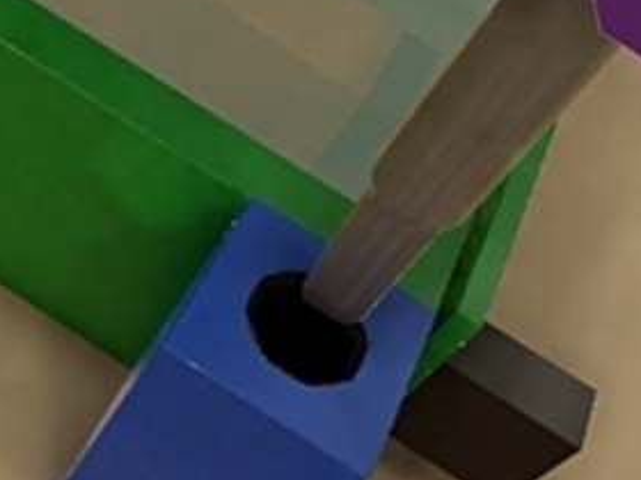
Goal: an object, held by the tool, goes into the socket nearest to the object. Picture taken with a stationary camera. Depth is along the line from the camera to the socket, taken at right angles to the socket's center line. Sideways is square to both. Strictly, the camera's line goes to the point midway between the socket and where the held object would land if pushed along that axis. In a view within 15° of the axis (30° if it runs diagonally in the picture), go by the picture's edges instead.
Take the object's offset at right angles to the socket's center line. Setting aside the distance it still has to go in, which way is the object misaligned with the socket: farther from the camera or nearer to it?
Farther
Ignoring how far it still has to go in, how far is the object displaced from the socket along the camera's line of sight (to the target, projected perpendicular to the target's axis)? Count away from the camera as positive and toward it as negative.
+4 mm
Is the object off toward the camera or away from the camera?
away from the camera
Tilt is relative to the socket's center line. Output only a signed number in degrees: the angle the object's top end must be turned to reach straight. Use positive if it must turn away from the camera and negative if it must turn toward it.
-3
